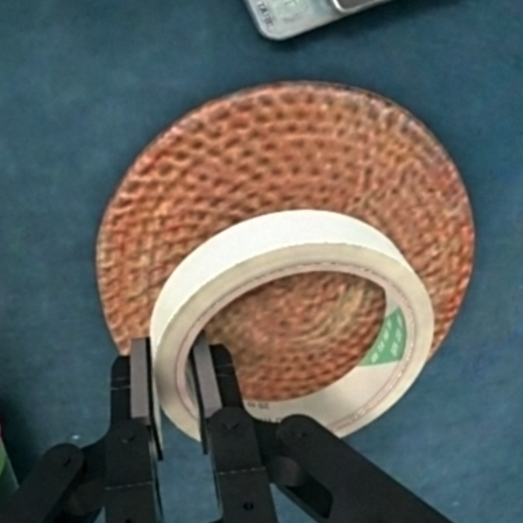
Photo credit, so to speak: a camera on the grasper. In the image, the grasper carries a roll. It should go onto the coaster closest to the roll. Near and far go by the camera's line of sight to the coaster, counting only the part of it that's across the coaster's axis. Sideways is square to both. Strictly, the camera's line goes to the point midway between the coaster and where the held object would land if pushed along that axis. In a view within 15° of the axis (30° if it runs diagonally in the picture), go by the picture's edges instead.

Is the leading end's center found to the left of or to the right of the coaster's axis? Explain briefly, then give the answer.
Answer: Leading end at (286, 329), coaster at (300, 283)
Gap along the axis ≈ 26.1 mm
Pushed straight on, it lands at (274, 295)
Its miss has a component of 28.3 px to the left
Scale that way ≈ 2.47 px/mm
Offset = 28.3 / 2.47 = 11.5 mm
Answer: Left
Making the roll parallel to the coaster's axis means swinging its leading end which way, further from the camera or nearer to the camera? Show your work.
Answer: Leading end at (286, 329)
10 mm back along its center line: (293, 347)
If it were straight, that would be at (292, 344)
The difference has a component of 3.7 px further from the camera
At about 2.33 px/mm, that's 3.7 / 2.33 = 1.6 mm
Its tail end leans asin(1.6 / 10) = 9° that way, so its leading end points nearer to the camera
Answer: Further
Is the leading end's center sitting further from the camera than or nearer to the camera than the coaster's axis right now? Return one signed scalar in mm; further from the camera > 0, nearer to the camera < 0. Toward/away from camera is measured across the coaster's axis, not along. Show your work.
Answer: Leading end at (286, 329), coaster at (300, 283)
Gap along the axis ≈ 26.1 mm
Pushed straight on, it lands at (274, 295)
Its miss has a component of 1.8 px further from the camera
Scale that way ≈ 2.15 px/mm
Offset = 1.8 / 2.15 = 0.8 mm
Answer: 0.8
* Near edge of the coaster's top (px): (222, 96)
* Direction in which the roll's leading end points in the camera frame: [-0.19, -0.65, 0.73]
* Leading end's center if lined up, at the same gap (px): (315, 315)
